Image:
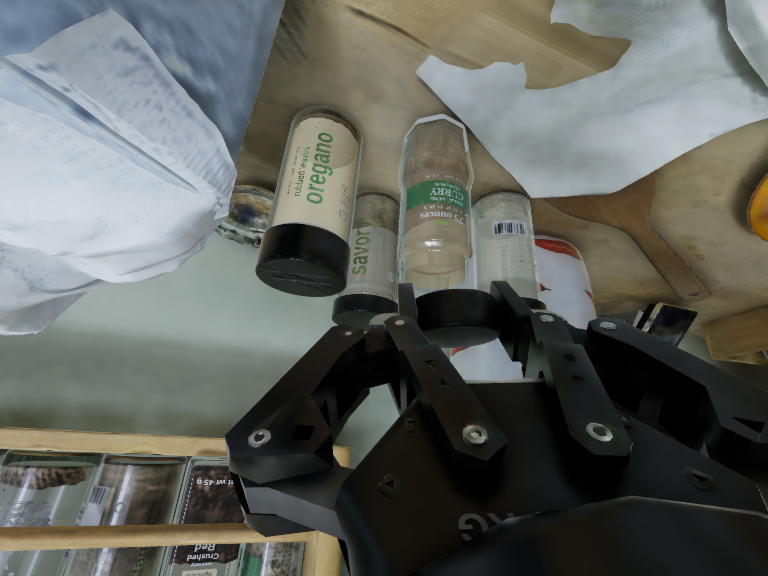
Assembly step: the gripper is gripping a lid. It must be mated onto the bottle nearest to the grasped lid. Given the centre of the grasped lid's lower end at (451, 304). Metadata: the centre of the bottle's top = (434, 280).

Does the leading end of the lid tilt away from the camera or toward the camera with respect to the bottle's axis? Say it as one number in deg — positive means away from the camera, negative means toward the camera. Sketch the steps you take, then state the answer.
Leading end at (451, 304)
10 mm back along its center line: (453, 324)
If it were straight, that would be at (452, 324)
The difference has a component of 0.1 px away from the camera
At about 0.66 px/mm, that's 0.1 / 0.66 = 0.2 mm
Its tail end leans asin(0.2 / 10) = 1° that way, so its leading end points toward the camera
Answer: -1
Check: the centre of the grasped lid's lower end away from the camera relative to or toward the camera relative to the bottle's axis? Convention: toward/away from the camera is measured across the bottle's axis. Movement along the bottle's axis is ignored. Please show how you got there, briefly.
Leading end at (451, 304), bottle at (434, 280)
Gap along the axis ≈ 18.5 mm
Pushed straight on, it lands at (451, 270)
Its miss has a component of 9.9 px toward the camera
Scale that way ≈ 0.84 px/mm
Offset = 9.9 / 0.84 = 11.8 mm
Answer: toward
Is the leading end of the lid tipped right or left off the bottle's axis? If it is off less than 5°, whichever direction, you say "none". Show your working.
Leading end at (451, 304)
10 mm back along its center line: (453, 324)
If it were straight, that would be at (452, 324)
The difference has a component of 1.4 px right
At about 2.17 px/mm, that's 1.4 / 2.17 = 0.6 mm
Its tail end leans asin(0.6 / 10) = 3° that way, so its leading end points left
Answer: none
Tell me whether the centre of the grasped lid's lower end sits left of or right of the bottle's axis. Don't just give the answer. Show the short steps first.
Leading end at (451, 304), bottle at (434, 280)
Gap along the axis ≈ 18.5 mm
Pushed straight on, it lands at (451, 270)
Its miss has a component of 17.1 px right
Scale that way ≈ 1.95 px/mm
Offset = 17.1 / 1.95 = 8.8 mm
Answer: right
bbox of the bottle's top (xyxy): [399, 264, 469, 293]
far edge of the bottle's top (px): (435, 293)
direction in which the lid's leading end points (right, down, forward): [0.00, -0.92, 0.40]
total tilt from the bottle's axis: 4°
